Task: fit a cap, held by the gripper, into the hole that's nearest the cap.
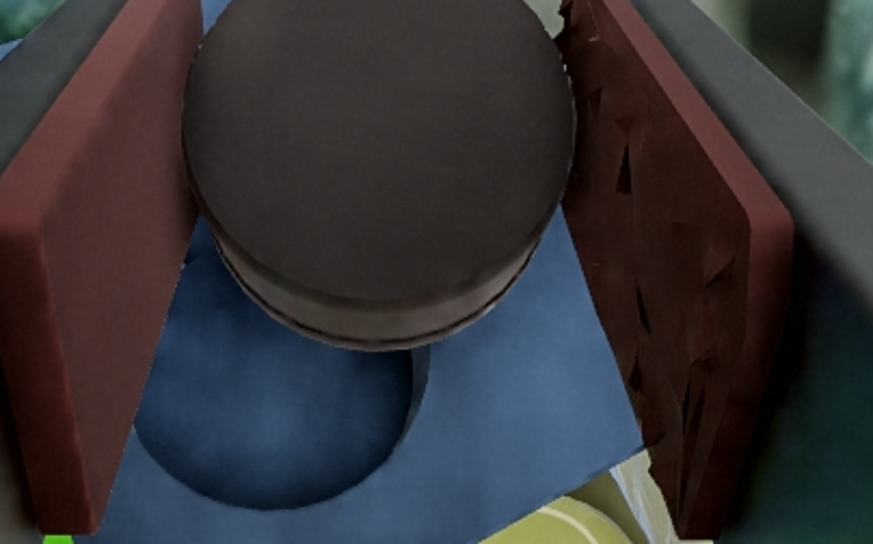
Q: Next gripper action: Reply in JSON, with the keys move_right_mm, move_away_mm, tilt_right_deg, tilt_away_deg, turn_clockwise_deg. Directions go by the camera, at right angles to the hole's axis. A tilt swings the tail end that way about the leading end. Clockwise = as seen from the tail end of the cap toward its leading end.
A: {"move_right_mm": -6.8, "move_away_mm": -12.7, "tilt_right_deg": 5, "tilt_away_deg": 9, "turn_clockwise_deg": 0}
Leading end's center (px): (376, 180)
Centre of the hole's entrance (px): (275, 341)
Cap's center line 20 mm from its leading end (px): (378, 102)
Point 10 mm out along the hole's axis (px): (278, 313)
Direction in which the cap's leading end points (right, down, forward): [0.00, 0.38, 0.93]
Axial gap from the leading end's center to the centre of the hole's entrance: 18.2 mm
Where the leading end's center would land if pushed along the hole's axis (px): (357, 247)
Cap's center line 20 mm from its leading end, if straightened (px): (406, 73)
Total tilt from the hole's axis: 10 degrees
